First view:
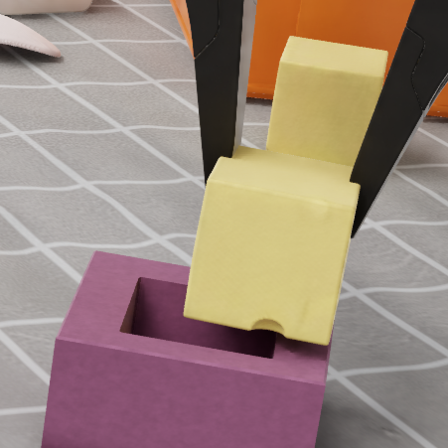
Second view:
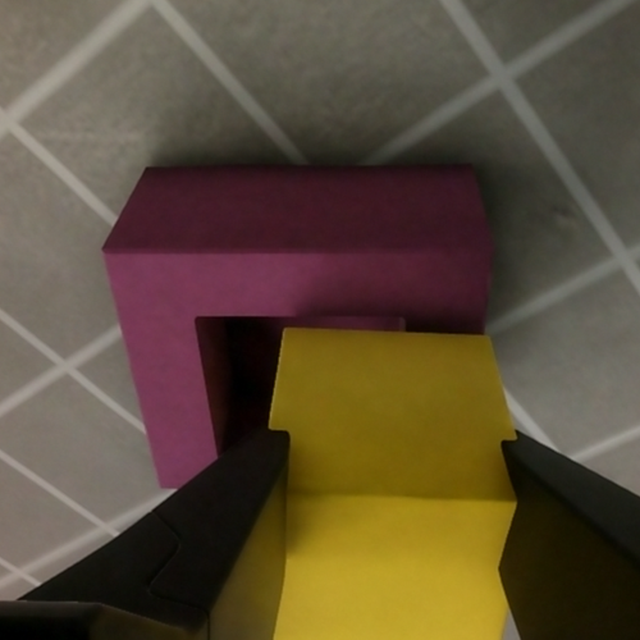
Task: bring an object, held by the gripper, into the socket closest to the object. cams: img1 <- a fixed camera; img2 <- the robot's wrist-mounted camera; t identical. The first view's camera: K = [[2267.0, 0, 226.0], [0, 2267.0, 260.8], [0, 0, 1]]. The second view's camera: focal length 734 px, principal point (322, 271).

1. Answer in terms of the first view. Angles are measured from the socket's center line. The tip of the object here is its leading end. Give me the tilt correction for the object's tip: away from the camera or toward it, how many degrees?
Away from the camera, 4°
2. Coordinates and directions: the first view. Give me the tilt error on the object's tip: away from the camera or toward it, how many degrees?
Toward the camera, 4°
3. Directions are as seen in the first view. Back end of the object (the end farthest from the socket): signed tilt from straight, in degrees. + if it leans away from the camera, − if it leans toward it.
4°
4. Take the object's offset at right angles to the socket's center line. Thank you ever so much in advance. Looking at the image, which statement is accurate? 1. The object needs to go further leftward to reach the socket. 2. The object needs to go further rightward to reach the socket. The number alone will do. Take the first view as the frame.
1
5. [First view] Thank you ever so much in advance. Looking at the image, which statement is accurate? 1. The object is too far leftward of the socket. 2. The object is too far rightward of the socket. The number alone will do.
2
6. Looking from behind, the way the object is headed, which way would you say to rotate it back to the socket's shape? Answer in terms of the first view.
Counterclockwise.
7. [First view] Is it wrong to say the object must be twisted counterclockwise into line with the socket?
No
